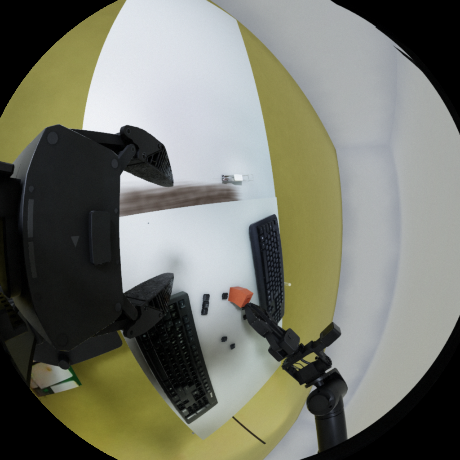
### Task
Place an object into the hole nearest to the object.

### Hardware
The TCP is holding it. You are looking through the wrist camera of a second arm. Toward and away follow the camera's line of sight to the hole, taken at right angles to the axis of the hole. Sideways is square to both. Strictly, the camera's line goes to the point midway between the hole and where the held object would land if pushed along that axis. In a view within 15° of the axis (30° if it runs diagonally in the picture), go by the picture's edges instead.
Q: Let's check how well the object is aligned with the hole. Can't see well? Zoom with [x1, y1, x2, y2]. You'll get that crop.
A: [190, 240, 290, 340]
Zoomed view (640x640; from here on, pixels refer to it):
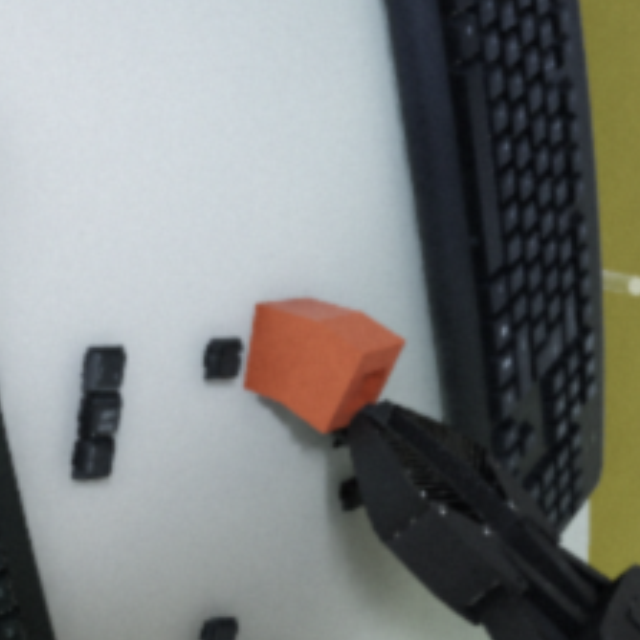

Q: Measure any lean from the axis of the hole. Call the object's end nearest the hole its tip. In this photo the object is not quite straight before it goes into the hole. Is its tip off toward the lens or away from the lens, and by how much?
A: Toward the lens, 8°

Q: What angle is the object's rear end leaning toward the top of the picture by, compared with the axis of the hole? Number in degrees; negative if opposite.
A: 3

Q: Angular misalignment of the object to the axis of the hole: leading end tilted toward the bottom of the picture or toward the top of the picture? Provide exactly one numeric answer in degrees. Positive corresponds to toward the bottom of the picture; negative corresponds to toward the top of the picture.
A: 3

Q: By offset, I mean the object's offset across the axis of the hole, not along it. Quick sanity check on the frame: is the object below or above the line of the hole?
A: Below

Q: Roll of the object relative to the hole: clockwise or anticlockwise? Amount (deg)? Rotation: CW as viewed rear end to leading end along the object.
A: Can't tell exactly from this view: probably between 5° clockwise and 26° anticlockwise. A closer look or another angle would help.

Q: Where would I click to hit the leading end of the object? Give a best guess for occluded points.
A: [359, 414]

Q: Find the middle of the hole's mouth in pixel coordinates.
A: [365, 390]

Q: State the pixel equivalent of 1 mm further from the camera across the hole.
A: 0.9

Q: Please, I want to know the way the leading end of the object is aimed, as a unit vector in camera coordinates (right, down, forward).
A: [-0.79, -0.37, 0.50]

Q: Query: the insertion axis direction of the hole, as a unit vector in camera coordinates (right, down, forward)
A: [-0.71, -0.34, 0.62]

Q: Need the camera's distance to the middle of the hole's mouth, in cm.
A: 47.9 cm

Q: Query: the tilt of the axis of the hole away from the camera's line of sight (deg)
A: 69°

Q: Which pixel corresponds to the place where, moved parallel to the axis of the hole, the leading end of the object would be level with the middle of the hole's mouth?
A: [354, 410]

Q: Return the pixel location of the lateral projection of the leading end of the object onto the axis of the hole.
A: [370, 394]
